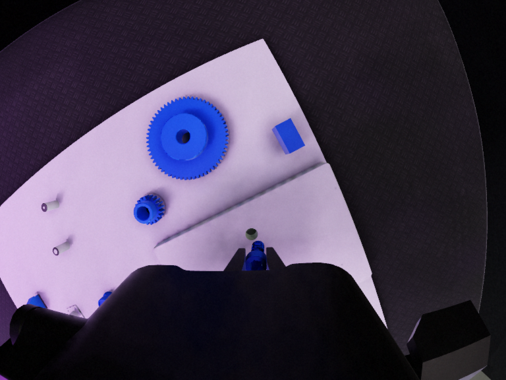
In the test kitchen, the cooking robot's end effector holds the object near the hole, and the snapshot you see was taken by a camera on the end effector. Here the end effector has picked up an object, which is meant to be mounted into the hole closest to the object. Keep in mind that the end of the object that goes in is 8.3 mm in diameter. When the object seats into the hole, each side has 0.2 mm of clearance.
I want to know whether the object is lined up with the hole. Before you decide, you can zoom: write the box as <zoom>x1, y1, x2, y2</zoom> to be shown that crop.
<zoom>210, 190, 310, 290</zoom>
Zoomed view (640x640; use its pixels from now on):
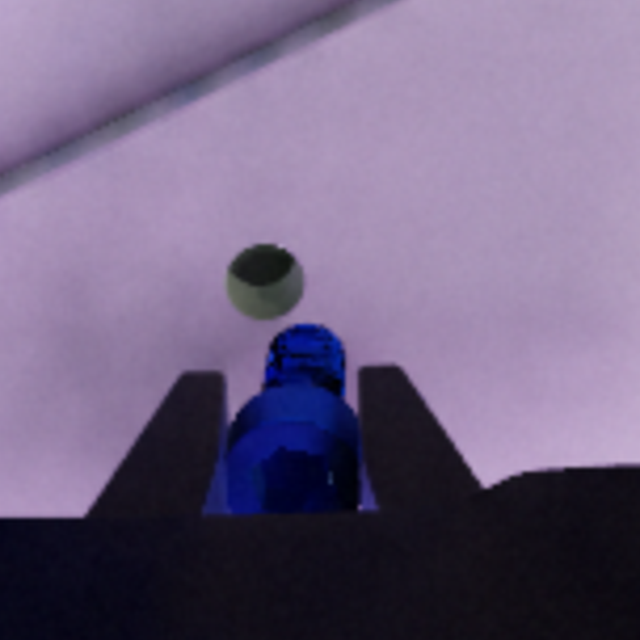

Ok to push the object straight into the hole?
Not yet. Swing the object's back end 8° right and 5° to the near side, pivoting on its leading end. Shift the object 3.0 mm left and 3.5 mm to the near side. Then slide it straight in.

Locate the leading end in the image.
(306, 357)

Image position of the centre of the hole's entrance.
(265, 282)

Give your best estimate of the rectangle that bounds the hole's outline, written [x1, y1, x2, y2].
[226, 244, 303, 319]

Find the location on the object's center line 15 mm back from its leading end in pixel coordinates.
(298, 421)

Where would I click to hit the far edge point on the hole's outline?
(271, 319)

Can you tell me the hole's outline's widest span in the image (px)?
78

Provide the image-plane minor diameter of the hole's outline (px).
74

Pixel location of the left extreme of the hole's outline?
(226, 289)

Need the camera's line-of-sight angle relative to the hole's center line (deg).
16

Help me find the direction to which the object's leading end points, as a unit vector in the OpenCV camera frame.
[0.07, -0.21, 0.97]

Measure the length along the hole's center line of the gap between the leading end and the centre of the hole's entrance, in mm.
19.0

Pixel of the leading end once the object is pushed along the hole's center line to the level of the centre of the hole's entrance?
(295, 305)
